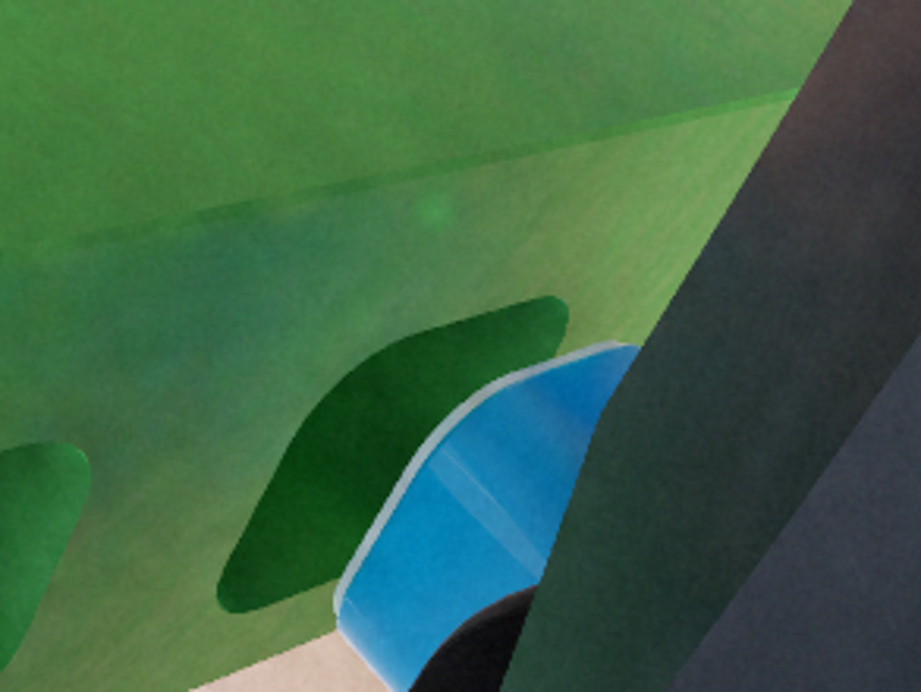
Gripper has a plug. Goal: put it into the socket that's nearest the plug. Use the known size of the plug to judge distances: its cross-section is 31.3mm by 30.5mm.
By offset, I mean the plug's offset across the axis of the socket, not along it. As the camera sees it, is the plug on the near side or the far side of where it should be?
the near side

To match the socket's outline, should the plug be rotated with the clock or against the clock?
against

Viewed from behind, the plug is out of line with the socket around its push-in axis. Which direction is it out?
Clockwise
